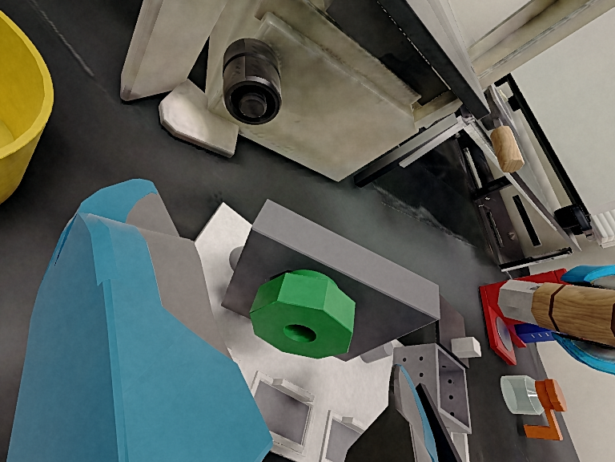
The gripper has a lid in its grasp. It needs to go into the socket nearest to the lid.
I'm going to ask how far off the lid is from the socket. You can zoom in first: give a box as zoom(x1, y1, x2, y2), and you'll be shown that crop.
zoom(200, 190, 400, 390)
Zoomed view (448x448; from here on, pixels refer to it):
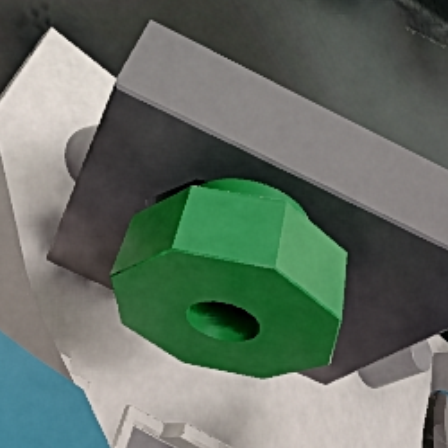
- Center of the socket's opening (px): [239, 244]
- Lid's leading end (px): [245, 221]
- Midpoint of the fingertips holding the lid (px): [226, 304]
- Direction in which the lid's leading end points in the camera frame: [0.19, -0.66, 0.73]
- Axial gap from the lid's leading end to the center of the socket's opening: 4.4 mm
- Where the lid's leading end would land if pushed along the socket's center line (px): [250, 204]
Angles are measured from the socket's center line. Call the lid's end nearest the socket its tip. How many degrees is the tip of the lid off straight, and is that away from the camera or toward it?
5°, away from the camera
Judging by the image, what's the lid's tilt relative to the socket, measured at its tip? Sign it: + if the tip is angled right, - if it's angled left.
-4°
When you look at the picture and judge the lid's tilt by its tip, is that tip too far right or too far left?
The tip is too far left.
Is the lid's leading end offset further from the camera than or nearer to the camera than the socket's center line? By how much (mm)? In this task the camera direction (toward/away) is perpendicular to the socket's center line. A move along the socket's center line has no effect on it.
18.3 mm nearer
